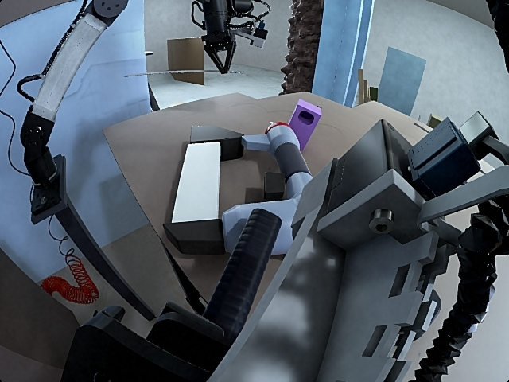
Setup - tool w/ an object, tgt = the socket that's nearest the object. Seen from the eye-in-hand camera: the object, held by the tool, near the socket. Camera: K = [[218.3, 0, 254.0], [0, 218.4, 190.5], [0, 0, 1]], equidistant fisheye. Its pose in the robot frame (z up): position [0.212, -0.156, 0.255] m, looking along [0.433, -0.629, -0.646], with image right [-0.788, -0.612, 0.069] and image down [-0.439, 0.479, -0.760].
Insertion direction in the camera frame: [0.25, -0.61, 0.75]
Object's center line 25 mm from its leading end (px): (257, 239)
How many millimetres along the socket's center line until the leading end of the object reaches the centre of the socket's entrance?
Hard to tell from this far: roughly 250 to 295 mm. A closer look would help.
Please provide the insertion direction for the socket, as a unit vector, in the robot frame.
[0.40, -0.92, 0.00]
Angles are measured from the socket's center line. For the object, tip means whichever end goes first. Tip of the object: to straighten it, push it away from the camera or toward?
Away
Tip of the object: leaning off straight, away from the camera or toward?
Toward
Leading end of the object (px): (266, 217)
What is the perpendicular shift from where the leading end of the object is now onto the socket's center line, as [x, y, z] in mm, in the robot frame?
[-20.0, -8.7, -2.5]
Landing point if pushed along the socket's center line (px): (295, 114)
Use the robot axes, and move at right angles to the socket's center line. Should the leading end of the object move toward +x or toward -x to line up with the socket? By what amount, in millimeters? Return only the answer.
20.0 mm -x
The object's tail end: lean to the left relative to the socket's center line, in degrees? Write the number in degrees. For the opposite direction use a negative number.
4
